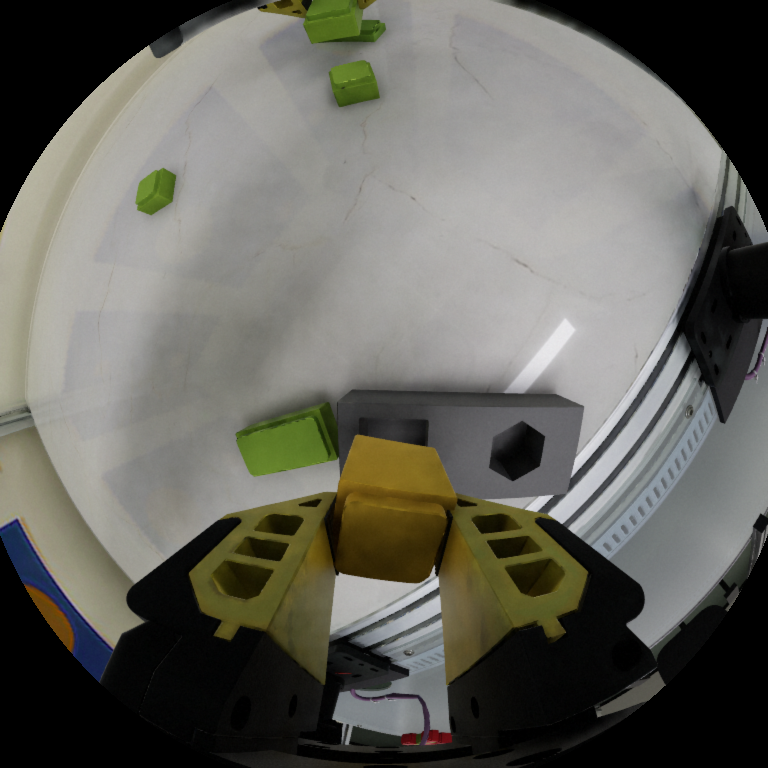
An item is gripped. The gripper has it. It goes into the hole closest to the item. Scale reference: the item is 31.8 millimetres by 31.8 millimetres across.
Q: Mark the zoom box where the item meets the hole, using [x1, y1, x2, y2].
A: [220, 350, 470, 600]
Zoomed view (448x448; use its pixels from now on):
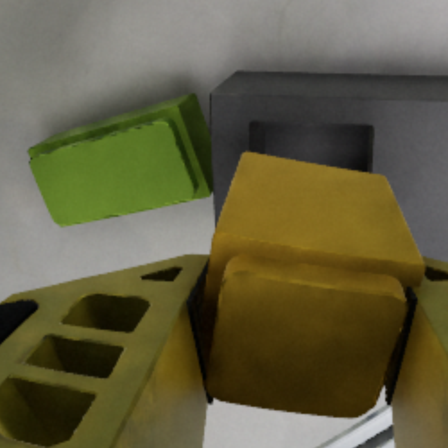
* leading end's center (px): [301, 228]
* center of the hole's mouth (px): [310, 181]
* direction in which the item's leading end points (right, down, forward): [0.01, -0.13, 0.99]
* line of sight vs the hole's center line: 22.9 degrees
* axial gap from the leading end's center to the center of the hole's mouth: 29 mm
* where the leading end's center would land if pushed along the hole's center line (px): [311, 179]
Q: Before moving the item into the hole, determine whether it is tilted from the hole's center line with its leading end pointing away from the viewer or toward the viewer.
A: away
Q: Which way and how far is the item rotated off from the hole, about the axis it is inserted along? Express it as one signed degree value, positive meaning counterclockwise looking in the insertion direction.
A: -10.1°
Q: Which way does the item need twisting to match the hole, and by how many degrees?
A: Counterclockwise, 10.1°
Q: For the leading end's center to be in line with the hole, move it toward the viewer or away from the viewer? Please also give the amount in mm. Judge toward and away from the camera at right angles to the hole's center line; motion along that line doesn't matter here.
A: 1 mm away
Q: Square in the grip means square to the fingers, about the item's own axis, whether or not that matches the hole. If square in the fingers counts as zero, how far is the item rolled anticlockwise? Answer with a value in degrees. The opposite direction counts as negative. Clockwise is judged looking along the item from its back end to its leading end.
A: -9.7
